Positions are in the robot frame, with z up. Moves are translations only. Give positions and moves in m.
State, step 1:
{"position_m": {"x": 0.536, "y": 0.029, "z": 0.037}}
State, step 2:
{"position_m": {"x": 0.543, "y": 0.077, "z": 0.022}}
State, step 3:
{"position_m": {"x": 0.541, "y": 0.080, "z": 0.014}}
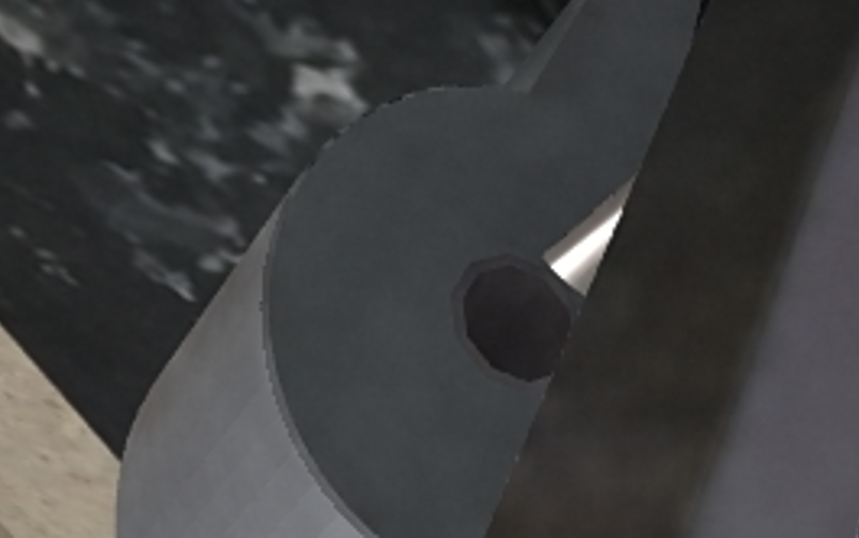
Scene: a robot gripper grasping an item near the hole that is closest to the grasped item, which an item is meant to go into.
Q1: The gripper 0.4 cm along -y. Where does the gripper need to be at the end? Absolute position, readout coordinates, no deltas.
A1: {"x": 0.541, "y": 0.076, "z": 0.014}
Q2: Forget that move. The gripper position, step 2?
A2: {"x": 0.543, "y": 0.077, "z": 0.022}
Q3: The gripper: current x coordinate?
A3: 0.541
